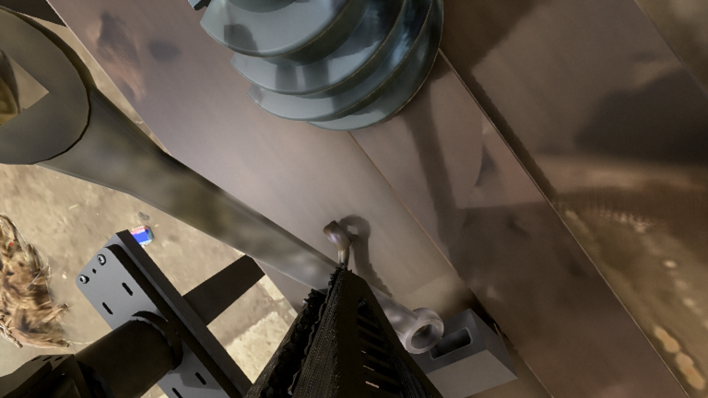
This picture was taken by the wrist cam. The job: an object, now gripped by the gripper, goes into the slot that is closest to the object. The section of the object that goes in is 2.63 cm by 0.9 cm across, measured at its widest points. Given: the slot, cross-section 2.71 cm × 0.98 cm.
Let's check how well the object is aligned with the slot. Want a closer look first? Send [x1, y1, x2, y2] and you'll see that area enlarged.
[370, 258, 510, 398]
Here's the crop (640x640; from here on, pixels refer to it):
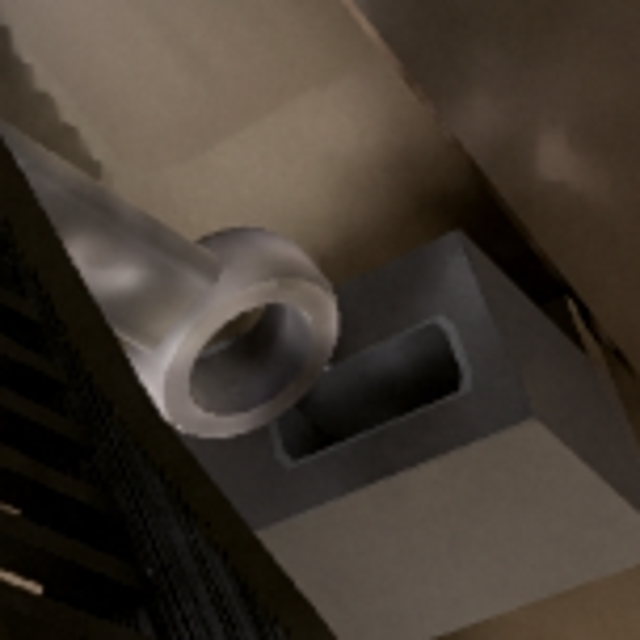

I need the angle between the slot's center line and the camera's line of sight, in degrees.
35.9 deg

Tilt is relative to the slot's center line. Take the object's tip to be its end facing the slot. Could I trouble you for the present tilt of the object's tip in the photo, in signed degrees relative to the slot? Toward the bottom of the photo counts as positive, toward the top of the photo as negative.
-6.2°

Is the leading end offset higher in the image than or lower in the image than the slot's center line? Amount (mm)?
lower, 3.3 mm

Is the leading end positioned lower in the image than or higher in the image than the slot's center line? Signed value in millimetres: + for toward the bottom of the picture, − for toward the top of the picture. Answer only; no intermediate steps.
3.3

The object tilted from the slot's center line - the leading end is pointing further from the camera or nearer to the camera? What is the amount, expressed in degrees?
further, 3.4 deg

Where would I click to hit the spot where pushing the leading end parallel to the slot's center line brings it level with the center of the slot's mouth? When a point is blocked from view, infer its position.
[354, 416]

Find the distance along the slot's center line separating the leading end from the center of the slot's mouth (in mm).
15.5 mm

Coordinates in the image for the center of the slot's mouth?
[363, 392]

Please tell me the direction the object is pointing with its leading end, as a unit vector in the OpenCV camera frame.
[0.69, 0.55, 0.47]

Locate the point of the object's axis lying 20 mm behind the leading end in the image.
[199, 313]

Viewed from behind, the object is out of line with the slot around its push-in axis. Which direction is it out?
Counterclockwise

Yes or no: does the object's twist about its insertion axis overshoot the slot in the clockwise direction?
No

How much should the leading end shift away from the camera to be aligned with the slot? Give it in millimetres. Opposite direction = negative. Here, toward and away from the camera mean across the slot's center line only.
0.8

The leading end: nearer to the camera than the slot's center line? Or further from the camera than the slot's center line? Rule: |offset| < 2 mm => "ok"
ok

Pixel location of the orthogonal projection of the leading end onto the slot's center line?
[302, 340]

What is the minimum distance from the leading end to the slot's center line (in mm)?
3.4 mm
